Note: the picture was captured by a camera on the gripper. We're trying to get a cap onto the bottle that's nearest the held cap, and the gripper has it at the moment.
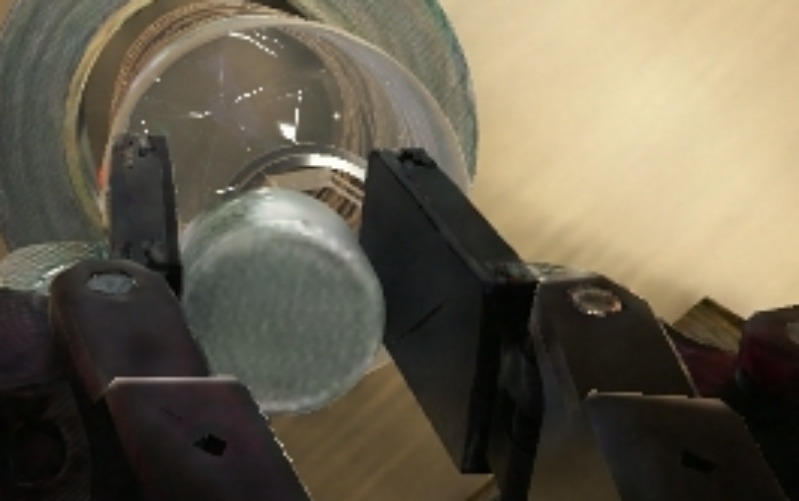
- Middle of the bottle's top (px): [315, 251]
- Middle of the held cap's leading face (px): [265, 281]
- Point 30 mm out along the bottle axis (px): [349, 312]
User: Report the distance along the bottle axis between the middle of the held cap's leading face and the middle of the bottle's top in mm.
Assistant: Can't tell exactly from nearly end-on: roughly 0 to 17 mm. A look from the side would settle it.
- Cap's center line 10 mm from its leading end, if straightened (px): [273, 303]
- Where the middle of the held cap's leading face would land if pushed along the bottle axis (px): [256, 254]
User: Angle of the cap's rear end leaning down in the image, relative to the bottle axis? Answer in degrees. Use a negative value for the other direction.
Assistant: 16
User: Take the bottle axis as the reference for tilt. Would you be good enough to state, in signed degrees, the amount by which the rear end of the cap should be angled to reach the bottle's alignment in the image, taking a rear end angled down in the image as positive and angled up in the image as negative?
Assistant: -16°
